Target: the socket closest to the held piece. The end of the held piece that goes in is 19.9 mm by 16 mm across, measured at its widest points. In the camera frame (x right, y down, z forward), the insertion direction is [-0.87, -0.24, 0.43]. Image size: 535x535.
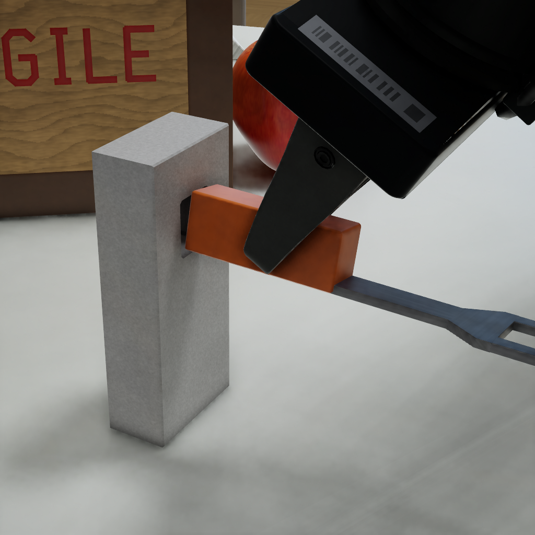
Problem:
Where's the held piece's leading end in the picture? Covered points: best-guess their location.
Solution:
(199, 216)
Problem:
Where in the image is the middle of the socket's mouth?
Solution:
(194, 221)
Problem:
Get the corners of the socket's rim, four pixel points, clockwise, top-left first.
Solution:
(180, 201), (208, 184), (208, 240), (181, 259)
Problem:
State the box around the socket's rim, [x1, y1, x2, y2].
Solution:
[180, 184, 208, 259]
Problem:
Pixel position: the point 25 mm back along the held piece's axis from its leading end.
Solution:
(266, 235)
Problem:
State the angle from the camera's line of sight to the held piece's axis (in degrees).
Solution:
62
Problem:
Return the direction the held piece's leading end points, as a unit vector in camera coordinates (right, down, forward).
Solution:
[-0.87, -0.27, 0.41]
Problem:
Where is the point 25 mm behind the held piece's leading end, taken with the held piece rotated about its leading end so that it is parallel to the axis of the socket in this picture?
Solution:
(266, 233)
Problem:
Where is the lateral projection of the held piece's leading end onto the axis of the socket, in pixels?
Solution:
(200, 223)
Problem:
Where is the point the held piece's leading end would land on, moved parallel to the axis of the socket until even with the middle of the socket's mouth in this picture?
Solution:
(193, 214)
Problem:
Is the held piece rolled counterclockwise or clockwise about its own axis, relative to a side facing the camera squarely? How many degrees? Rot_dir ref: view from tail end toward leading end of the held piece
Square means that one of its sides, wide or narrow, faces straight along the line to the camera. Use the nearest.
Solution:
18° counterclockwise
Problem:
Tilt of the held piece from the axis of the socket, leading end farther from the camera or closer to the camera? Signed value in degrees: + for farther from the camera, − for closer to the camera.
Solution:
-1
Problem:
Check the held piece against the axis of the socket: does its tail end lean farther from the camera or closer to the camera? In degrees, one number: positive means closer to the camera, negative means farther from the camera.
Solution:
-1
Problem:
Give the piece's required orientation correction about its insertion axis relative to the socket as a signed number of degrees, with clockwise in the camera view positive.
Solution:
-12°
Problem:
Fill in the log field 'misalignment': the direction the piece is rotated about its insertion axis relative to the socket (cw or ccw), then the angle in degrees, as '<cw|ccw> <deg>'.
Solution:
cw 12
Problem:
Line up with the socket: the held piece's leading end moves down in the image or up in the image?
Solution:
down
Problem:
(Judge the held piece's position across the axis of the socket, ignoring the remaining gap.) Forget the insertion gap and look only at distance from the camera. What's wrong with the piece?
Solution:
Too close to the camera.
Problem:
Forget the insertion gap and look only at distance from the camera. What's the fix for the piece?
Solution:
Move it away from the camera.
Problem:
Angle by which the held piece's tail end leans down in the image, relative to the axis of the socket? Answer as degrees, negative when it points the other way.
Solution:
1
